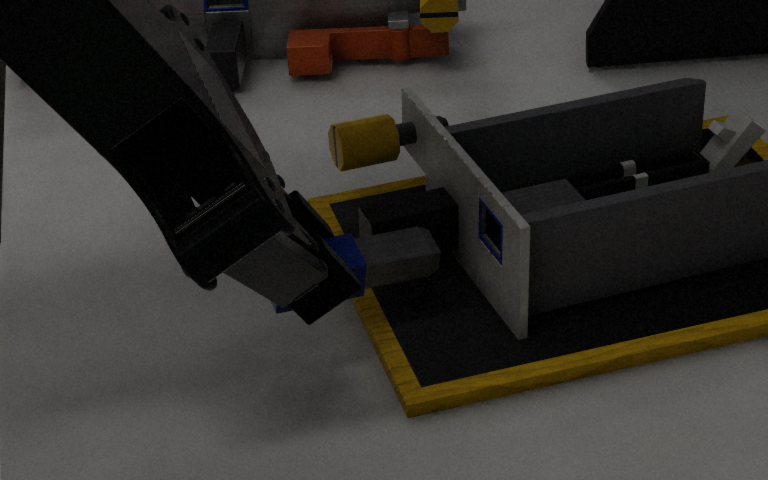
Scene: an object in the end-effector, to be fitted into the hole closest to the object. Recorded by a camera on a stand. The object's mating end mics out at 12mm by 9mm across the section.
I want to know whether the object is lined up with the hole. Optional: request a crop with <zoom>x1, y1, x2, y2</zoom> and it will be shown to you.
<zoom>320, 150, 520, 350</zoom>
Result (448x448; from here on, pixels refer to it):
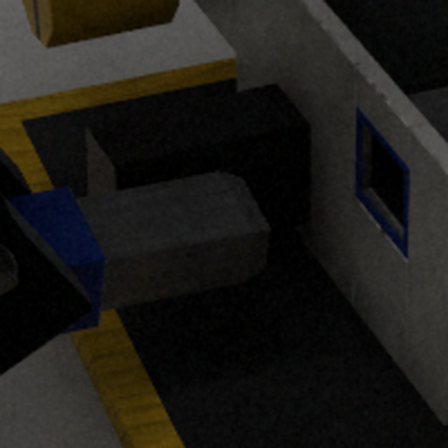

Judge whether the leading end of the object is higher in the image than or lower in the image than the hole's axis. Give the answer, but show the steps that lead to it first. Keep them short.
Leading end at (254, 222), hole at (380, 182)
Gap along the axis ≈ 17.5 mm
Pushed straight in, it lands at (380, 193)
Its miss has a component of 11.0 px down in the image
Scale that way ≈ 7.77 px/mm
Offset = 11.0 / 7.77 = 1.4 mm
=> Lower

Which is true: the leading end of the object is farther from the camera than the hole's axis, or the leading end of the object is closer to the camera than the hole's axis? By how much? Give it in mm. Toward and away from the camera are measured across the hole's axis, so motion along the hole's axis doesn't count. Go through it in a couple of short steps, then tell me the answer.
Leading end at (254, 222), hole at (380, 182)
Gap along the axis ≈ 17.5 mm
Pushed straight in, it lands at (380, 193)
Its miss has a component of 3.1 px farther from the camera
Scale that way ≈ 2.69 px/mm
Offset = 3.1 / 2.69 = 1.2 mm
=> Farther, 1.2 mm

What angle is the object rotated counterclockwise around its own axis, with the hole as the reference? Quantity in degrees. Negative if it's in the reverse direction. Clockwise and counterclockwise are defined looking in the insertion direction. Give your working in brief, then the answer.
Across its leading end, its midline runs from (238, 193) to (270, 250)
Matched to the hole, that would run from (237, 200) to (270, 243)
So it's rolled about 12° clockwise
=> -12

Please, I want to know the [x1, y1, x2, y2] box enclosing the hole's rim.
[359, 122, 402, 242]

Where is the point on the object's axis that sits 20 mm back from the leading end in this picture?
(106, 251)

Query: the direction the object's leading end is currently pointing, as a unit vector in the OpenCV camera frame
[0.93, -0.18, 0.31]
